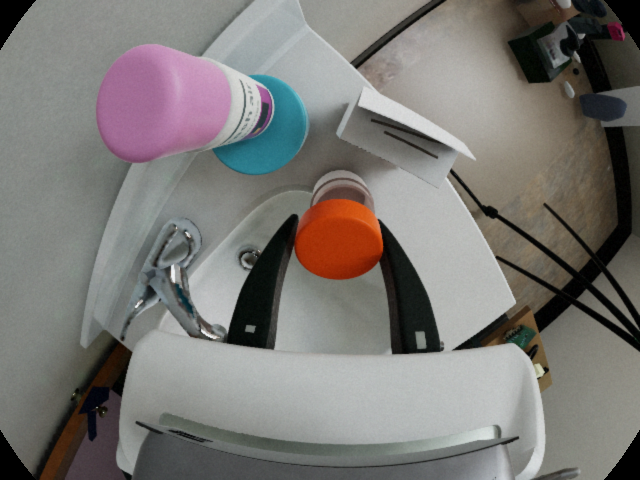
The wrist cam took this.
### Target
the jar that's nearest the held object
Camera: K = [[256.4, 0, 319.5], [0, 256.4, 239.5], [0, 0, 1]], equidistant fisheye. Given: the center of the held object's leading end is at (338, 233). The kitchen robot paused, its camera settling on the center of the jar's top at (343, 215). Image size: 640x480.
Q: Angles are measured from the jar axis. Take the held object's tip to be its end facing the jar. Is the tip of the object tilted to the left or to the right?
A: The tip is tilted to the right.

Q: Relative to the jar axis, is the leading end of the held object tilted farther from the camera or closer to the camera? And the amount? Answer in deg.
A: 15° closer

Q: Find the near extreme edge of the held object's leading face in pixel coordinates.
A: (333, 198)

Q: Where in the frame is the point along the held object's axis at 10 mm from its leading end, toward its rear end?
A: (338, 244)

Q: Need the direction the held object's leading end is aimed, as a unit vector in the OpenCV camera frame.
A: [0.06, -0.66, 0.74]

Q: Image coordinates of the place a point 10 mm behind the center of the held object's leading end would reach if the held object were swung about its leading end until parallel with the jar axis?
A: (339, 240)

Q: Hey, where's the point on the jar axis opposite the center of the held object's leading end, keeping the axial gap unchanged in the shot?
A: (345, 233)

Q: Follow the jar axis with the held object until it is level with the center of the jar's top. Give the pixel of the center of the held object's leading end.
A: (337, 215)
